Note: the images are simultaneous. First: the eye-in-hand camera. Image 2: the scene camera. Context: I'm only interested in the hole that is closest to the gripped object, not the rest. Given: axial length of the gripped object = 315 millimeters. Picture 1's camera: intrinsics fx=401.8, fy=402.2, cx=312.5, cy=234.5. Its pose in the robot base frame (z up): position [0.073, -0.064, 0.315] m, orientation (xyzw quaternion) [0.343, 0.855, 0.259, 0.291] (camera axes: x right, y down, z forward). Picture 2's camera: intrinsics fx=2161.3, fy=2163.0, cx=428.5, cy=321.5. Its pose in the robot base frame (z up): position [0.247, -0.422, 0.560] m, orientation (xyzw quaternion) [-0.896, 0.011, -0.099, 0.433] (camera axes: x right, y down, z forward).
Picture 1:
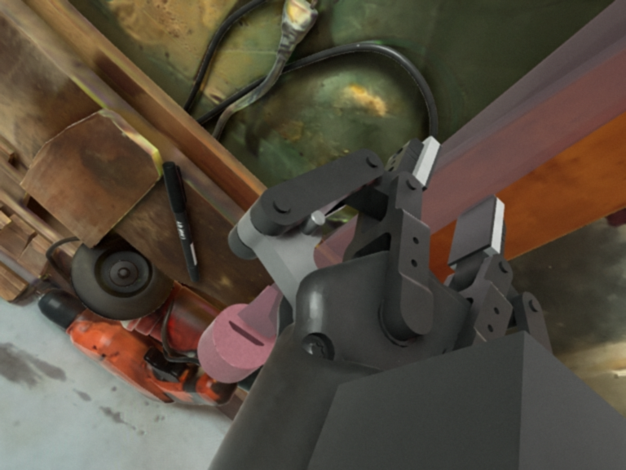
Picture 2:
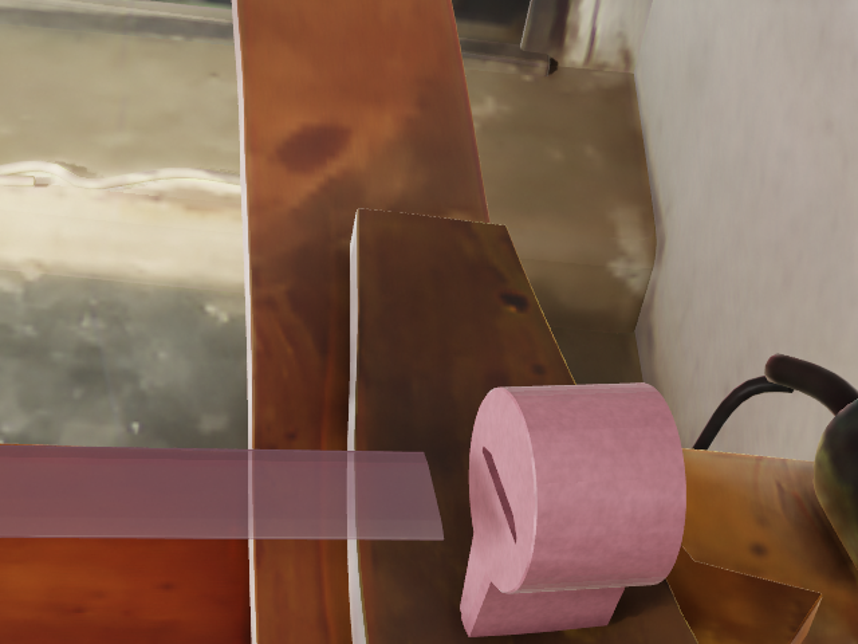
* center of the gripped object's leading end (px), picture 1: (252, 326)
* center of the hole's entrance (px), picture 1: (245, 334)
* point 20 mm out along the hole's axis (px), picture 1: (254, 326)
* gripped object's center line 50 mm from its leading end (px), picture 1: (281, 306)
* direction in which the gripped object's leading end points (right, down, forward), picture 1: [-0.54, 0.47, 0.70]
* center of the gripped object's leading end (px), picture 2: (433, 493)
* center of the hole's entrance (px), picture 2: (500, 490)
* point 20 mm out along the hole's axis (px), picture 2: (435, 493)
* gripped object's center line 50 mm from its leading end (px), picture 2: (263, 491)
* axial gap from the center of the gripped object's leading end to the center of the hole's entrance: 2.10 cm
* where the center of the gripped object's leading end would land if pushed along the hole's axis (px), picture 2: (502, 490)
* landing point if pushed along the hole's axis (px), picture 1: (243, 335)
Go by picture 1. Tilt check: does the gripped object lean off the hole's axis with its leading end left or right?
left
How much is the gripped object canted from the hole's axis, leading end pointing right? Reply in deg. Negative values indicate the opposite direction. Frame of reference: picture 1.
-3
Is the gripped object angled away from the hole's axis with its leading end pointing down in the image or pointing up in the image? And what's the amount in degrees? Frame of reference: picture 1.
up, 2 deg
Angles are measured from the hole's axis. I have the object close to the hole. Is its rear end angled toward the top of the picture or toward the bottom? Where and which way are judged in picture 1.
Bottom
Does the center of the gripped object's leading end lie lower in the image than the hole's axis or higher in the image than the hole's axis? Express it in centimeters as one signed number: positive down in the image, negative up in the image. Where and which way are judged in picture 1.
0.06
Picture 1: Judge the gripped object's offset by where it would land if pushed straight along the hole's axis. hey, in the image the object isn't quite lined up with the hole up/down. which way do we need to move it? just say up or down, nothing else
up
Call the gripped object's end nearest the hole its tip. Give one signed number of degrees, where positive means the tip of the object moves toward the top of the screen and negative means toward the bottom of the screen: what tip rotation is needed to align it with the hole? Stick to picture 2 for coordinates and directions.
3
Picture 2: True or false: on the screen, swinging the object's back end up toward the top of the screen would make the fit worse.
True
